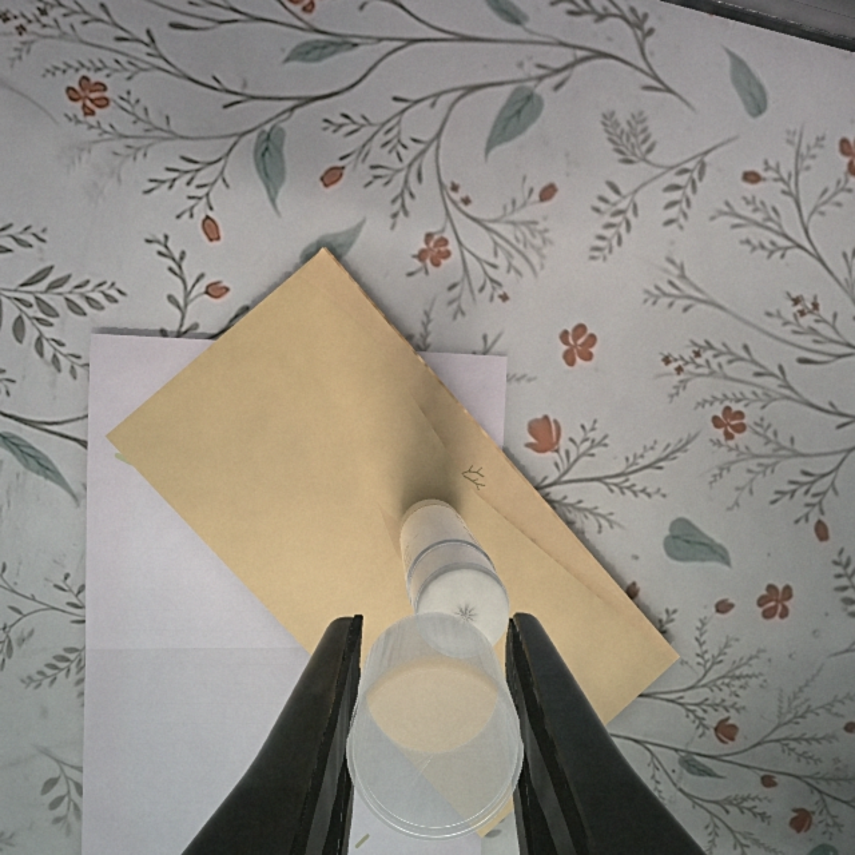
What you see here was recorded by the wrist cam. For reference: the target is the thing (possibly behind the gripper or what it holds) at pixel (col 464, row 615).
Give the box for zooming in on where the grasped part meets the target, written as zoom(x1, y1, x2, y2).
zoom(260, 515, 600, 855)
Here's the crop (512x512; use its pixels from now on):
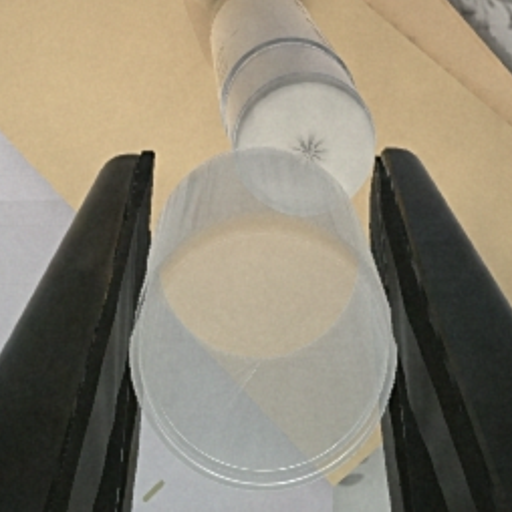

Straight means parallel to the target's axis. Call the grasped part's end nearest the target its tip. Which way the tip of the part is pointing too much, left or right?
It points too much to the right.

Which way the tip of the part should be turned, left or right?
It should be turned to the left.

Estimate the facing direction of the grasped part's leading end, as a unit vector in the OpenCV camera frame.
[-0.01, 0.06, 1.00]

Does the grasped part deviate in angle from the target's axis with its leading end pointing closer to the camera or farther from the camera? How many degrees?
Farther, 7 degrees

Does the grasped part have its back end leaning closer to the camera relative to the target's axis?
Yes

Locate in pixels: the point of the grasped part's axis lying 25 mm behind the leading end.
[263, 355]

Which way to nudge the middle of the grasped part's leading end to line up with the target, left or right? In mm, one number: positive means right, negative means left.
10

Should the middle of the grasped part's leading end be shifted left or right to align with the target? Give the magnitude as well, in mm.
Right, 10 mm

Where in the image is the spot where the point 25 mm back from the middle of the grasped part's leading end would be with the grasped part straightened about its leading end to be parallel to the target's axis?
[282, 383]

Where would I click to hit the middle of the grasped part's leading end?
[258, 253]

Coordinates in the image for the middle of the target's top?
[308, 152]

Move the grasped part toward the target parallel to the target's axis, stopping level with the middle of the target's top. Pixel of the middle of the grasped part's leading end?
[241, 161]
